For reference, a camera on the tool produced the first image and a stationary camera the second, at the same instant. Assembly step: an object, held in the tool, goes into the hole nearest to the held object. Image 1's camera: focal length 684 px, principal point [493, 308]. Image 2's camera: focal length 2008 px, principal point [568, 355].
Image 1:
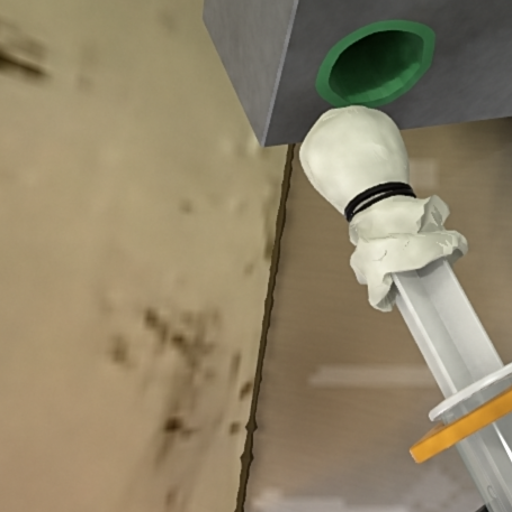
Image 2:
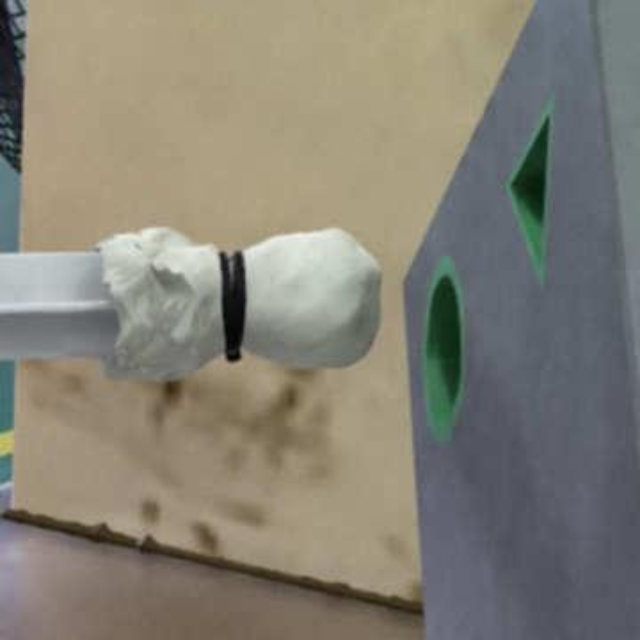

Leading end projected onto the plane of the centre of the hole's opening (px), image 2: [428, 302]
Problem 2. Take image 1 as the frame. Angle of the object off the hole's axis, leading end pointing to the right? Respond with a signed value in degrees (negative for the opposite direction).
-1
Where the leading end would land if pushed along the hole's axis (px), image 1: [324, 93]
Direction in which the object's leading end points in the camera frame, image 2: [0.96, -0.03, 0.28]
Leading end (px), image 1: [337, 120]
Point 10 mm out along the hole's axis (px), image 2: [368, 350]
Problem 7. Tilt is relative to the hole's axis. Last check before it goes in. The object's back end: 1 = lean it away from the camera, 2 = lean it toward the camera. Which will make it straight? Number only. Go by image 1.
2
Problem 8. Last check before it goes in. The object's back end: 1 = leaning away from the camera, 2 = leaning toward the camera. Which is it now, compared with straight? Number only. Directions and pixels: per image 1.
1
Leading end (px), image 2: [379, 300]
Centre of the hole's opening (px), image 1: [378, 67]
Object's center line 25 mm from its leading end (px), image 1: [394, 228]
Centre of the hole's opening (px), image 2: [443, 351]
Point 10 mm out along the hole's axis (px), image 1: [399, 107]
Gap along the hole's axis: 7 mm
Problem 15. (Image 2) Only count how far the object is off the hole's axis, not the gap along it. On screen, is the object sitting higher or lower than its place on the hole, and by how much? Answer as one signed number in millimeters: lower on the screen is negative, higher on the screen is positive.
+7 mm
